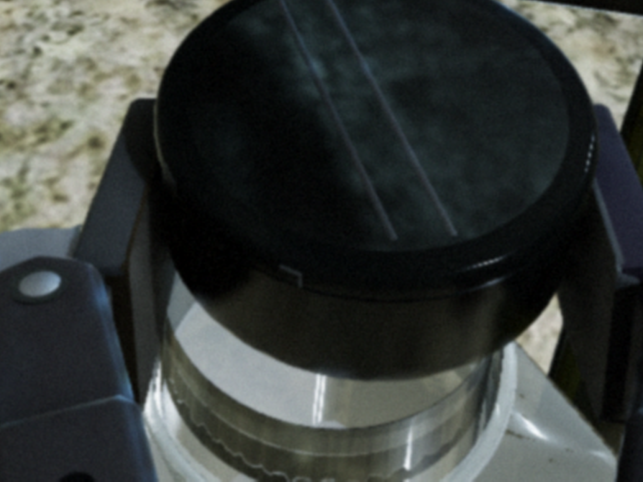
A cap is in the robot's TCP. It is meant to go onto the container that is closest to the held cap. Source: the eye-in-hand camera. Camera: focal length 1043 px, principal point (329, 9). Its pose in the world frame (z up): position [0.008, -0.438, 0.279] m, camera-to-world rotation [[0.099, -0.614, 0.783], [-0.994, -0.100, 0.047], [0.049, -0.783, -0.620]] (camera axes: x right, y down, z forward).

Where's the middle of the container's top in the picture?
(332, 271)

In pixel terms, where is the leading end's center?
(366, 200)

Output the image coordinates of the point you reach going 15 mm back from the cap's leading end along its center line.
(375, 122)

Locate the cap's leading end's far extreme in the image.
(377, 64)

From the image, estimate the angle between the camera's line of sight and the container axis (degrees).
38°

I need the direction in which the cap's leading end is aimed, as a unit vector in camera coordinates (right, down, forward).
[-0.05, 0.77, 0.64]

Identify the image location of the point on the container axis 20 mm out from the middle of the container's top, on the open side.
(340, 170)

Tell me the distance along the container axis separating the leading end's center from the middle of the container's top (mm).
8.9 mm

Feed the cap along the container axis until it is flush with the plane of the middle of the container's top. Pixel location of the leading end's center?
(362, 242)

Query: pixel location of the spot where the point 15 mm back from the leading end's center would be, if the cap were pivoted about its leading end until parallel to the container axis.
(375, 120)

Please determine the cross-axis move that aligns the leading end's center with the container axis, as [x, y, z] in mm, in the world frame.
[-5.5, 3.7, 0.0]

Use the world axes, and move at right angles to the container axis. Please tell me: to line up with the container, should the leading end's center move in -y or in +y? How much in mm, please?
+y, 3.7 mm

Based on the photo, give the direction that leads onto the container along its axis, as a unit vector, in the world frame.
[0.00, 0.00, -1.00]

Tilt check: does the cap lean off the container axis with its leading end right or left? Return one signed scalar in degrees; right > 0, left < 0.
0

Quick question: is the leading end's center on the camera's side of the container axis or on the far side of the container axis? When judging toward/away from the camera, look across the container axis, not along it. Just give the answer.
far side

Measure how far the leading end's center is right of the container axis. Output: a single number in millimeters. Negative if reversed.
+3.7

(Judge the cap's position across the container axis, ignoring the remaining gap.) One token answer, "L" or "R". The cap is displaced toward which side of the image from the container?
R
